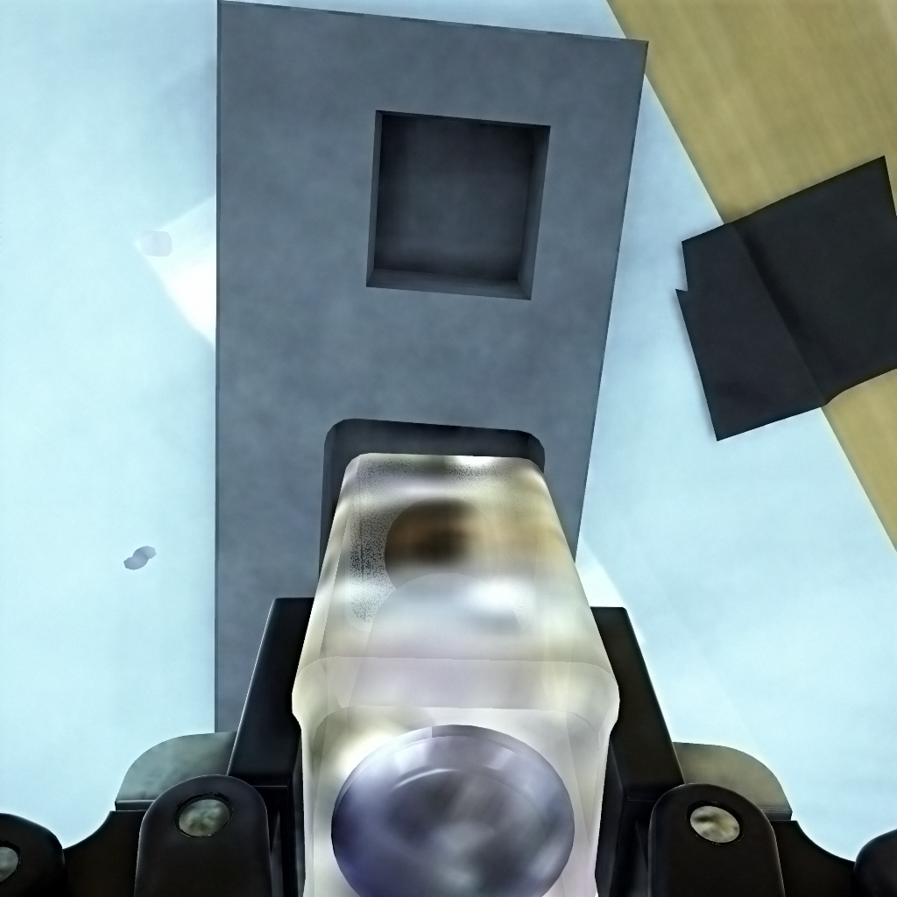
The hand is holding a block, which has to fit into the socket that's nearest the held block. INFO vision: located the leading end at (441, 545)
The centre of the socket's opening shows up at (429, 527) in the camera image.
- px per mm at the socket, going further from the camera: 4.6
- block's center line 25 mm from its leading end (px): (443, 606)
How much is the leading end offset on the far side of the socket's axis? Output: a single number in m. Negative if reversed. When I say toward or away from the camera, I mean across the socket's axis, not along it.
0.002
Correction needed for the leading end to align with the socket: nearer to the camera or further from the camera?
nearer
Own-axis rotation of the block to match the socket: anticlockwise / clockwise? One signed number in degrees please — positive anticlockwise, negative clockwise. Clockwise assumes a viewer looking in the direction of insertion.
-2.4
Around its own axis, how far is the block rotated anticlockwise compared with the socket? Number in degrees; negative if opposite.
2.4
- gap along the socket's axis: 0.005 m
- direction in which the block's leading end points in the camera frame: [-0.02, -0.32, 0.95]
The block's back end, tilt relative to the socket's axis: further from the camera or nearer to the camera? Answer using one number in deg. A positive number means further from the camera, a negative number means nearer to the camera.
0.1
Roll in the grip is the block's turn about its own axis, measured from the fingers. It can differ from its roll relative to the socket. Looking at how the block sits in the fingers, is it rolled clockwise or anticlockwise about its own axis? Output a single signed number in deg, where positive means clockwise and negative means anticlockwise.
0.6
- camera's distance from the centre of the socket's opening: 18.3 cm
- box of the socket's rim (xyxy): [316, 416, 548, 629]
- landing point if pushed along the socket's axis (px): (440, 535)
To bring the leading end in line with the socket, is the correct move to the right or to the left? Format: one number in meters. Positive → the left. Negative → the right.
0.002
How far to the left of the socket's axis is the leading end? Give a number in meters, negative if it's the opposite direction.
-0.002
